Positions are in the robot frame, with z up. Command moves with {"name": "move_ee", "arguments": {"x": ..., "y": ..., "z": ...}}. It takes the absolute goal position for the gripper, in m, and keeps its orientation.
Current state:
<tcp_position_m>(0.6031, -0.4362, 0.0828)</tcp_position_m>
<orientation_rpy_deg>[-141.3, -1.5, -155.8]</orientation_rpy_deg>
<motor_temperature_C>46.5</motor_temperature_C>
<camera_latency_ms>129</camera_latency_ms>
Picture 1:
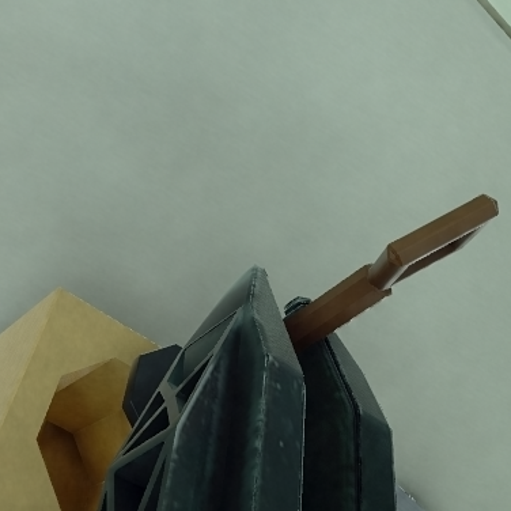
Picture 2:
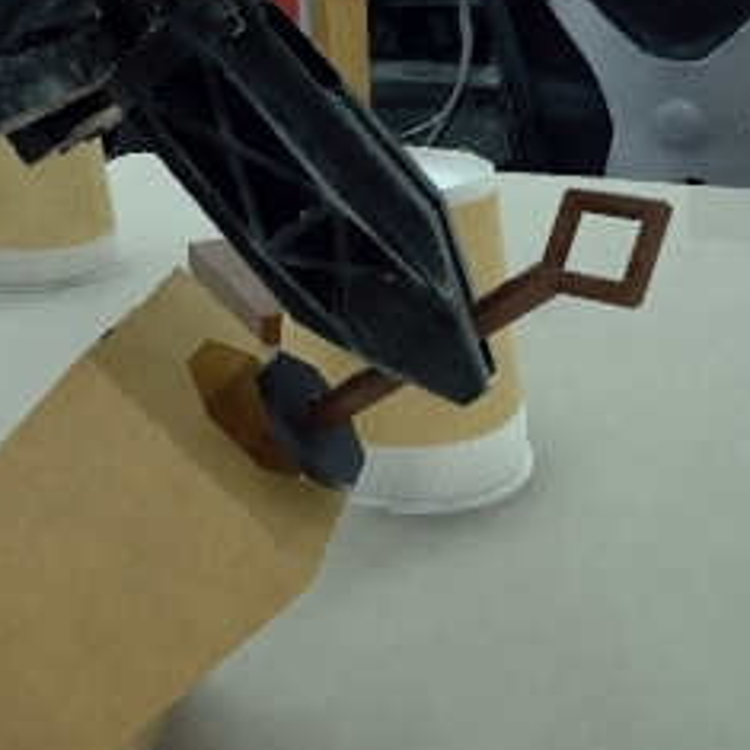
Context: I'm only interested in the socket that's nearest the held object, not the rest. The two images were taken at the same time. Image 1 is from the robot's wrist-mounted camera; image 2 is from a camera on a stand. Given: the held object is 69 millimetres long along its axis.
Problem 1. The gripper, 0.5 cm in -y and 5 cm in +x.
{"name": "move_ee", "arguments": {"x": 0.6531, "y": -0.4412, "z": 0.0828}}
